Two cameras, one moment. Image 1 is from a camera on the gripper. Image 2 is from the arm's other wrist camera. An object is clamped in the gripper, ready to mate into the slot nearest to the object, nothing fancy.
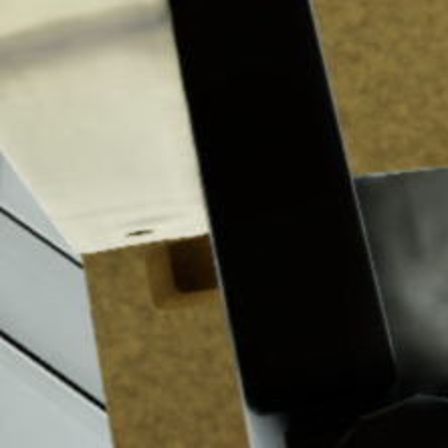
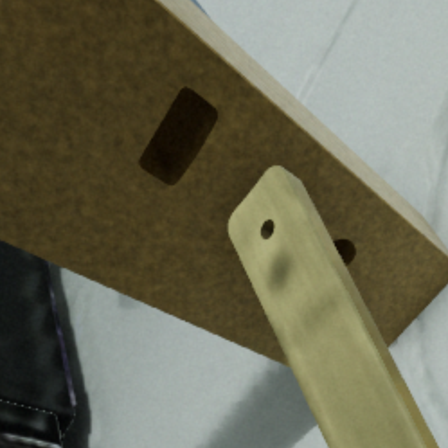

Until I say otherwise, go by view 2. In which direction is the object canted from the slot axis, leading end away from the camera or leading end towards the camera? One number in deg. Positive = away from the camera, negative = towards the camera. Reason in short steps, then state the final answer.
Leading end at (260, 197)
50 mm back along its center line: (335, 348)
If it were straight, that would be at (324, 321)
The difference has a component of 31.6 px away from the camera
At about 3.43 px/mm, that's 31.6 / 3.43 = 9.2 mm
Its tail end leans asin(9.2 / 50) = 11° that way, so its leading end points towards the camera
=> -11
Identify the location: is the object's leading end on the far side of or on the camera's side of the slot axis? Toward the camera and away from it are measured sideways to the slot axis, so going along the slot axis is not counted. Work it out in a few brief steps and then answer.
Leading end at (260, 197), slot at (179, 139)
Gap along the axis ≈ 29.8 mm
Pushed straight in, it lands at (231, 140)
Its miss has a component of 20.3 px away from the camera
Scale that way ≈ 4.05 px/mm
Offset = 20.3 / 4.05 = 5.0 mm
=> far side
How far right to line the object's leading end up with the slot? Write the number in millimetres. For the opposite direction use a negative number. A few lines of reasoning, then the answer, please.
Leading end at (260, 197), slot at (179, 139)
Gap along the axis ≈ 29.8 mm
Pushed straight in, it lands at (231, 140)
Its miss has a component of 46.1 px right
Scale that way ≈ 3.65 px/mm
Offset = 46.1 / 3.65 = 12.6 mm
=> -12.6
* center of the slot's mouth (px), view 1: (219, 267)
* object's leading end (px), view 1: (141, 218)
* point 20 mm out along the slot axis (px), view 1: (209, 275)
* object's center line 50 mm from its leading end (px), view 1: (121, 167)
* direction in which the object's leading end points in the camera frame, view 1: [0.04, 0.31, 0.95]
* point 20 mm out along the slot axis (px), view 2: (196, 177)
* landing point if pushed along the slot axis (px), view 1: (162, 210)
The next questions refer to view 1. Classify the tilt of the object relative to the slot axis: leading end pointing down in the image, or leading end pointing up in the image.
down
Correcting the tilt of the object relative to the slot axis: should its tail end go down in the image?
yes
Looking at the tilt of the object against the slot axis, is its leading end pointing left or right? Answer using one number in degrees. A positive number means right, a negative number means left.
-4
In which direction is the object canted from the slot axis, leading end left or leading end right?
left
